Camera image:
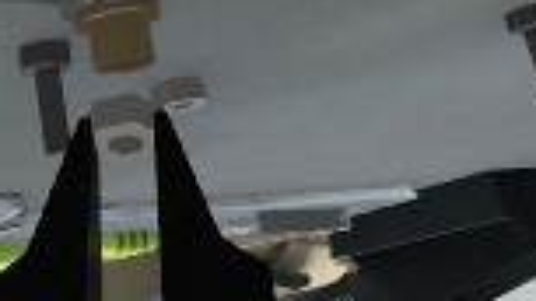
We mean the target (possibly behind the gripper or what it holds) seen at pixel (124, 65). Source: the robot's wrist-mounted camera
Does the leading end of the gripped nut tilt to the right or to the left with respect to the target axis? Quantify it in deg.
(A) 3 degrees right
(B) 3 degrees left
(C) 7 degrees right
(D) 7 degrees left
C

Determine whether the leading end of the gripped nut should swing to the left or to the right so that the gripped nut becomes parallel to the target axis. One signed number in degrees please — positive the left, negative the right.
7

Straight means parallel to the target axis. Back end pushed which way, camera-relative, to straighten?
Away from the camera.

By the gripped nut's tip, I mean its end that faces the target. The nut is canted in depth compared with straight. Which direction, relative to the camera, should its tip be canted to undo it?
Toward the camera
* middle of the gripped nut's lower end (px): (124, 116)
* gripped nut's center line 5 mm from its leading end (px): (125, 144)
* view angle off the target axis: 76 degrees
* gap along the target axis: 7.2 mm
